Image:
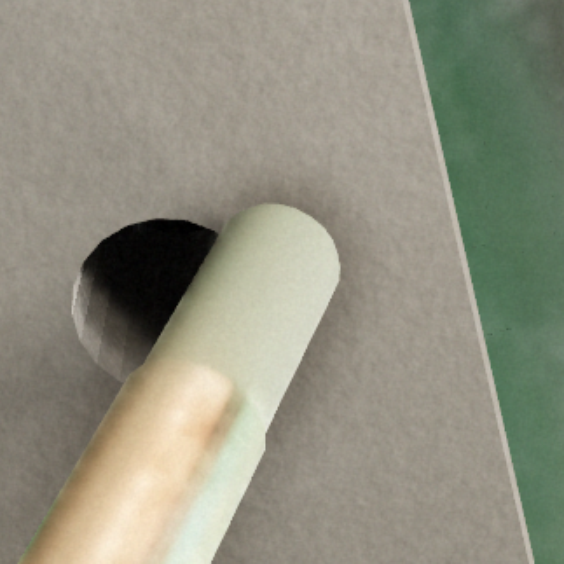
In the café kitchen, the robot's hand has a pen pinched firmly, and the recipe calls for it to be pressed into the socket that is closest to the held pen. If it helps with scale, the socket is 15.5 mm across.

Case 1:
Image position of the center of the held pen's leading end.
(286, 245)
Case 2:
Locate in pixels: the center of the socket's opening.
(166, 307)
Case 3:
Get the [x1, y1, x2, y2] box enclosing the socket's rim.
[72, 218, 261, 393]
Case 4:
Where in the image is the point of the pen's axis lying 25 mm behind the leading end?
(153, 492)
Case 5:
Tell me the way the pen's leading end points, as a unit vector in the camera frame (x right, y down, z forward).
[0.41, -0.60, 0.68]
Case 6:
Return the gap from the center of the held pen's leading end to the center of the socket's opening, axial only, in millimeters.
4.5 mm
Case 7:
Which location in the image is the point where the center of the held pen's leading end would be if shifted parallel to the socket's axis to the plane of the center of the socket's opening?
(283, 224)
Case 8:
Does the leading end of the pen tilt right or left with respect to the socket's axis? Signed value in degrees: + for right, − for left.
22
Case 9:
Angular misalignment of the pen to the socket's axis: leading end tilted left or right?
right
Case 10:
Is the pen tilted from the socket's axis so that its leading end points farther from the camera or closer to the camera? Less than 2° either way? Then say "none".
closer
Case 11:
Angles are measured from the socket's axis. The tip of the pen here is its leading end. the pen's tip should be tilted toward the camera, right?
no
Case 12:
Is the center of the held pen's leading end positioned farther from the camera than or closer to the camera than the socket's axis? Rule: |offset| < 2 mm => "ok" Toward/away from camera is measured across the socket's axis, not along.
closer
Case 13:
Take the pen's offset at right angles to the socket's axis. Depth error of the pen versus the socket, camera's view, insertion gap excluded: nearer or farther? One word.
nearer
